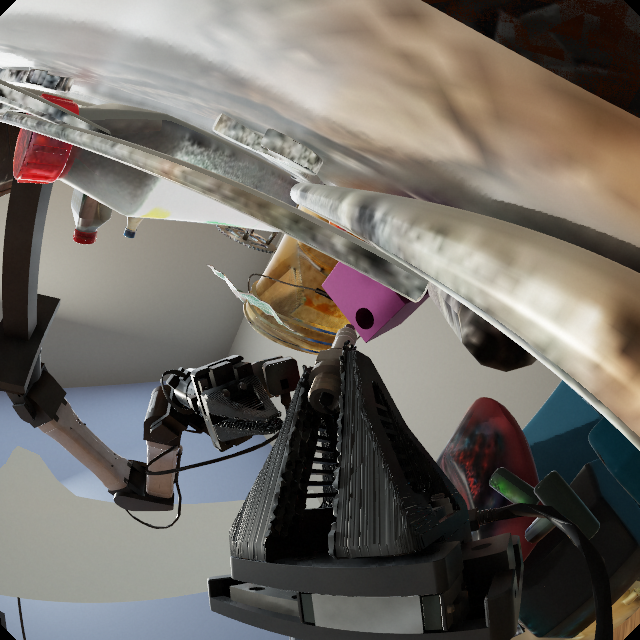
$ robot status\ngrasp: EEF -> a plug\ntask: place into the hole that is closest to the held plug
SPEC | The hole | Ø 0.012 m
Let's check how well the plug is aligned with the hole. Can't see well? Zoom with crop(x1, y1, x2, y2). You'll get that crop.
crop(280, 280, 400, 400)
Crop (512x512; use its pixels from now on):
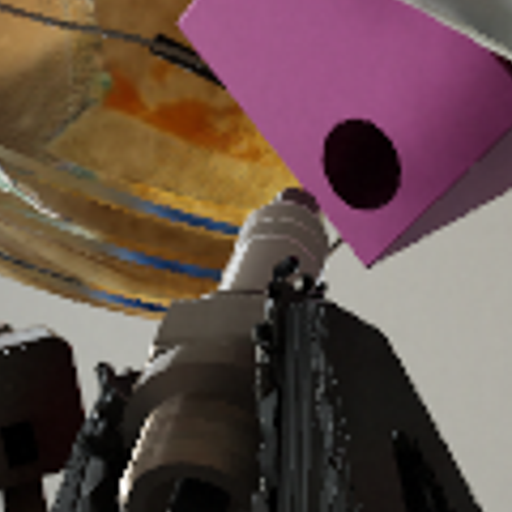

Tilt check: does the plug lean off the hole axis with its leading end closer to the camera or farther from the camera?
farther

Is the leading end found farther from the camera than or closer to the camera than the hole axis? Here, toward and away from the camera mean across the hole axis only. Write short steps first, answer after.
Leading end at [296, 206], hole at [360, 165]
Gap along the axis ≈ 10.7 mm
Pushed straight in, it lands at [346, 184]
Its miss has a component of 20.2 px farther from the camera
Scale that way ≈ 6.14 px/mm
Offset = 20.2 / 6.14 = 3.3 mm
Final answer: farther

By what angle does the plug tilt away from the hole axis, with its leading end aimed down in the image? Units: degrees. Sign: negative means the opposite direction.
-22

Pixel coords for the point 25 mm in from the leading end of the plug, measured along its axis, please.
[260, 317]

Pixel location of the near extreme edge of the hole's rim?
[396, 149]

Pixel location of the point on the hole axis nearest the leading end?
[310, 186]
